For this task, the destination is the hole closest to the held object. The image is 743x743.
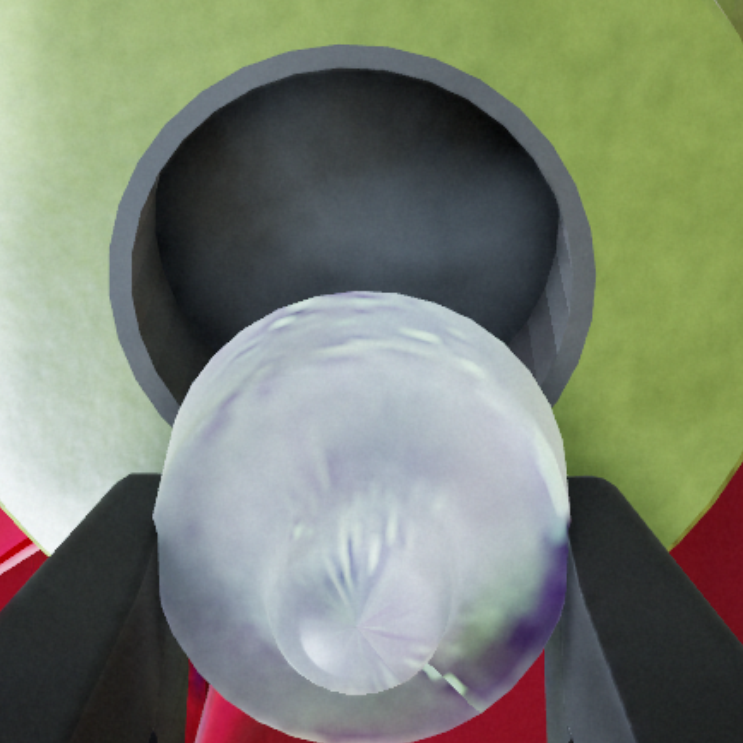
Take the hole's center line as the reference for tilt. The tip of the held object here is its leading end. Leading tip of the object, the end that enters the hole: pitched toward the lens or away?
Away
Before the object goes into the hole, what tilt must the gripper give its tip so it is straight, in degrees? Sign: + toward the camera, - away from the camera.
+5°
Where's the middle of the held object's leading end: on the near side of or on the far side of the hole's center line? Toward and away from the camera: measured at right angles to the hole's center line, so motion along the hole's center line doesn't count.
Far side
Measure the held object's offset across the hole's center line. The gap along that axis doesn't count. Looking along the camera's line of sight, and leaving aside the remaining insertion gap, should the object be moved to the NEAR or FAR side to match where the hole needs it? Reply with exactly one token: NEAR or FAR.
NEAR
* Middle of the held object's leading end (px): (366, 476)
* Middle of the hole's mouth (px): (351, 284)
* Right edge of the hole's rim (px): (572, 298)
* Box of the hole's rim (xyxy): [131, 67, 573, 485]
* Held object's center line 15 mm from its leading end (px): (359, 578)
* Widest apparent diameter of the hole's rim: 442 px
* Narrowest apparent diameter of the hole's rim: 414 px
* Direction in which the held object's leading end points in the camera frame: [0.02, -0.28, 0.96]
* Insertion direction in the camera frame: [0.02, -0.36, 0.93]
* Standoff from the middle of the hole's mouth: 12.3 mm
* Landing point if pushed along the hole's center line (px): (370, 394)
